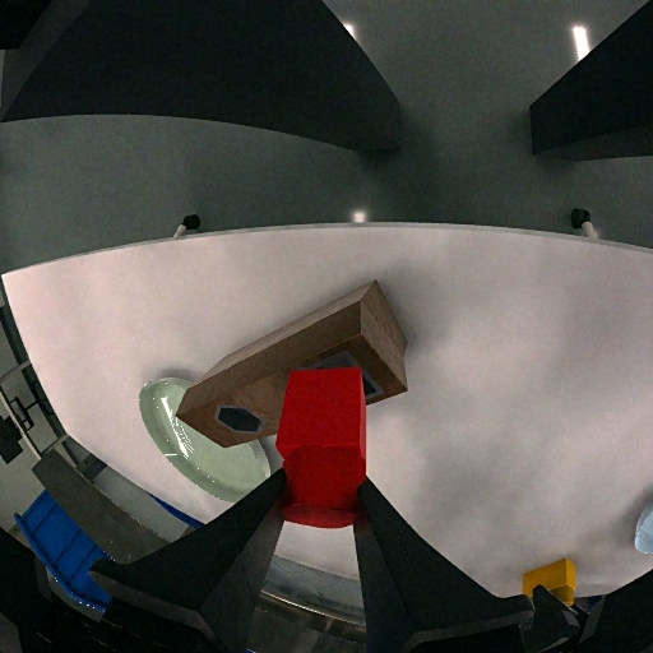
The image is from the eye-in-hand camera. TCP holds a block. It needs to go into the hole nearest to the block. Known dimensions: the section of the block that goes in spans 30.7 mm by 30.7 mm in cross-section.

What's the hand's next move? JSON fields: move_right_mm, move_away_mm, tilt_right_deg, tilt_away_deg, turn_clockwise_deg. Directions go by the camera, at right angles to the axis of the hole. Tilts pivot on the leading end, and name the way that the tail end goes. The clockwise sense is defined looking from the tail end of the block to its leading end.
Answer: {"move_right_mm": 2.5, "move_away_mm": 12.8, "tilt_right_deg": 0, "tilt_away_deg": 0, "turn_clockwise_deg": -25}
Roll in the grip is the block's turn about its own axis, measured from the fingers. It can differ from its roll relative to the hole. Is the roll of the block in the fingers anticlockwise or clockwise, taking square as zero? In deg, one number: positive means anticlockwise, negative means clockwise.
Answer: +12
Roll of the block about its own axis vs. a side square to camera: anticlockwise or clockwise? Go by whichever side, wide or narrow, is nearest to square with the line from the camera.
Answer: Anticlockwise
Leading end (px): x=329, y=391
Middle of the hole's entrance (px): x=335, y=385
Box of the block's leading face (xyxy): [288, 366, 366, 411]
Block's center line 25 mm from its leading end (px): x=325, y=438
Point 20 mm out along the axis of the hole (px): x=333, y=417
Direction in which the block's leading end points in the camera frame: [0.07, -0.65, 0.76]
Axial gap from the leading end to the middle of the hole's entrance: 13.8 mm
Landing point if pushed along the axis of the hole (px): x=331, y=368
